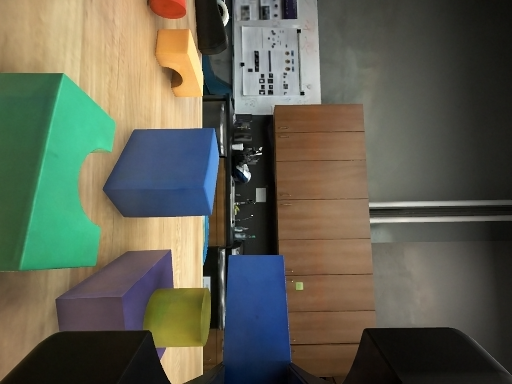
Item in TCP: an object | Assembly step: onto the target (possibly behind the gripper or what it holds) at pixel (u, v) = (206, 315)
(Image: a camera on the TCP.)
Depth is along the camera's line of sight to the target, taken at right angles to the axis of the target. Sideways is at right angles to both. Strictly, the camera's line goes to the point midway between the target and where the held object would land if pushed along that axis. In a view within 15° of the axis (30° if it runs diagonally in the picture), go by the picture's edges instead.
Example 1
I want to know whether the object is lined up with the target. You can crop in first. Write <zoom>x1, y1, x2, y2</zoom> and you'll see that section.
<zoom>170, 204, 350, 384</zoom>
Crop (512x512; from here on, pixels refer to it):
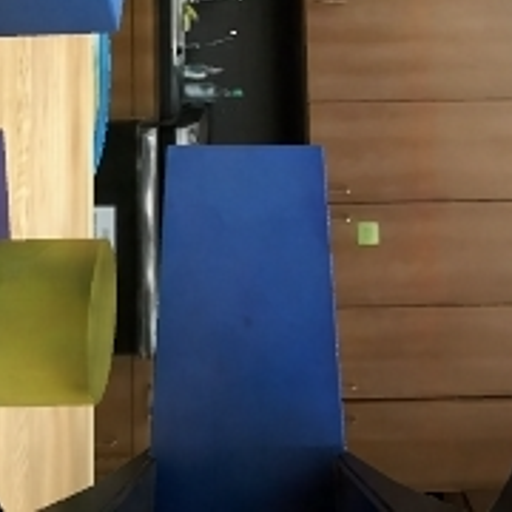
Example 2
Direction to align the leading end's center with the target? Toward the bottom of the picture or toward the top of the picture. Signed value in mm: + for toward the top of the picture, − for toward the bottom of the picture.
6
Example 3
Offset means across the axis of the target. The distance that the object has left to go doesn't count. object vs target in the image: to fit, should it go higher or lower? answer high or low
high
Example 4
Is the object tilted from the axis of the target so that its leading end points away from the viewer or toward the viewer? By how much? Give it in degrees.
Toward, 1 degree
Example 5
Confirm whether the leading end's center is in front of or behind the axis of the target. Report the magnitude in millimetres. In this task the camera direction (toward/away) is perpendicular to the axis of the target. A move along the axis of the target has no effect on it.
Unclear from this view: somewhere between 19 mm in front and 3 mm in front. I'd look again from closer, or from another side.
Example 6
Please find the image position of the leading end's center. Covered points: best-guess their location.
(171, 340)
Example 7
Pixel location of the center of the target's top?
(104, 316)
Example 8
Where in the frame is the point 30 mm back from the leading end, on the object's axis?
(292, 339)
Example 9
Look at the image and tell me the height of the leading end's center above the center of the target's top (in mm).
18 mm
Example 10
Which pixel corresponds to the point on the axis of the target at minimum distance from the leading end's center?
(174, 314)
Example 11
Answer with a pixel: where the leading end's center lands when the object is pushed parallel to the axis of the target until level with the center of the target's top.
(98, 342)
